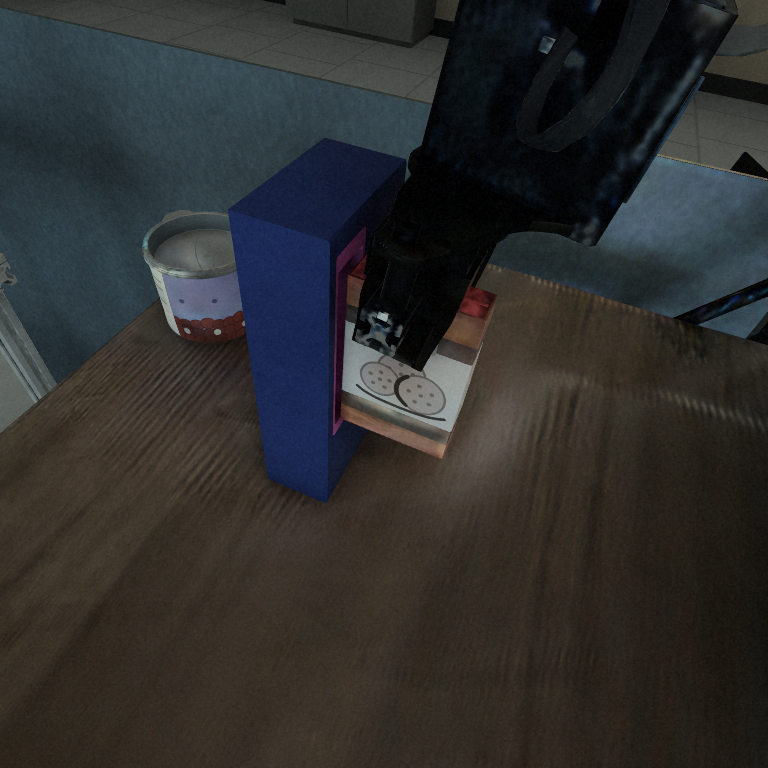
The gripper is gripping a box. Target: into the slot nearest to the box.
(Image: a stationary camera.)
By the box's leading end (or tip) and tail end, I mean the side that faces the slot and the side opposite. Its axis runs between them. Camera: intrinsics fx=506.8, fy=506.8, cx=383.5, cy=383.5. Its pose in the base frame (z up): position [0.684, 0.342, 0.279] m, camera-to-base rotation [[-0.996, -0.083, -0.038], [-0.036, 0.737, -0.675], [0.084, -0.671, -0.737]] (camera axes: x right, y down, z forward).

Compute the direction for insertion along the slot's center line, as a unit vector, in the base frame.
[0.94, -0.35, 0.00]
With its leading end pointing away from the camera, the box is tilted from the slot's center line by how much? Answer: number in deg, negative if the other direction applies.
0
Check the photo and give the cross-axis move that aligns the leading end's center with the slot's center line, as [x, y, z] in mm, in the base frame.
[-0.4, -1.1, -2.0]
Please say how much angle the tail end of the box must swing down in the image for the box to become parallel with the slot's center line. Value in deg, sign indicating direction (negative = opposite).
-1
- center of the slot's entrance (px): [347, 345]
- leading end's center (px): [351, 345]
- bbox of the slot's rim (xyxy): [334, 243, 363, 426]
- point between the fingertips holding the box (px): [407, 331]
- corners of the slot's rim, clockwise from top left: [363, 243], [353, 395], [334, 426], [338, 272]
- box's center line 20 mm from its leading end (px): [399, 363]
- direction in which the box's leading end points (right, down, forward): [-0.92, -0.35, 0.20]
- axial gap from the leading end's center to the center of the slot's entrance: 0.002 m
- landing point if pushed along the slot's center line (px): [346, 343]
